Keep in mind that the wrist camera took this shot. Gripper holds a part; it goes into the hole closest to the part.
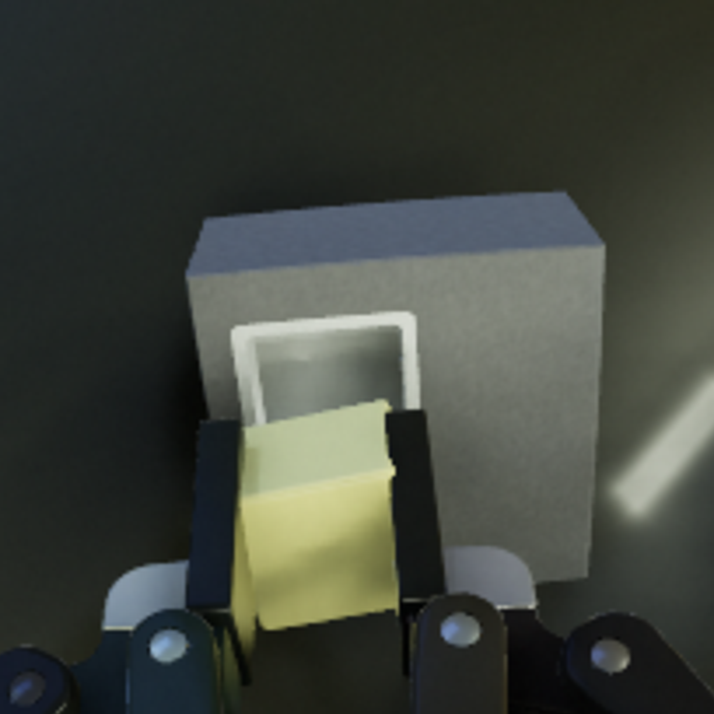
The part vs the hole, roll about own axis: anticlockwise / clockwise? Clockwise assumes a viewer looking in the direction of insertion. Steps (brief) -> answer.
Across its leading end, its midline runs from (248, 493) to (404, 462)
Matched to the hole, that would run from (245, 484) to (405, 472)
So it's rolled about 8° anticlockwise
Answer: anticlockwise

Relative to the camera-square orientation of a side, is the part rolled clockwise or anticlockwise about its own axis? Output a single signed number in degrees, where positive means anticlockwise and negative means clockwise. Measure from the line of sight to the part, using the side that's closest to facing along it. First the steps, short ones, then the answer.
Across its leading end, its midline runs from (248, 493) to (404, 462)
Square to the camera, that would run from (245, 477) to (405, 478)
So it's rolled about 14° anticlockwise
Answer: 14

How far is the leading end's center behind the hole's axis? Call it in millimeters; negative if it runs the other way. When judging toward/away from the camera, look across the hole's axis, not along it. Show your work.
Leading end at (325, 478), hole at (329, 398)
Gap along the axis ≈ 19.5 mm
Pushed straight in, it lands at (325, 422)
Its miss has a component of 24.4 px away from the viewer
Scale that way ≈ 4.61 px/mm
Offset = 24.4 / 4.61 = 5.3 mm
Answer: 5.3
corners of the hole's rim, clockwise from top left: (244, 337), (401, 324), (409, 455), (263, 467)
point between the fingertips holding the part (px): (317, 455)
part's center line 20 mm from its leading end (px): (324, 550)
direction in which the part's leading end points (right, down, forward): [-0.04, -0.54, 0.84]
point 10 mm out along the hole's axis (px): (330, 424)
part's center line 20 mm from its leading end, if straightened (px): (325, 547)
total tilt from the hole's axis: 1°
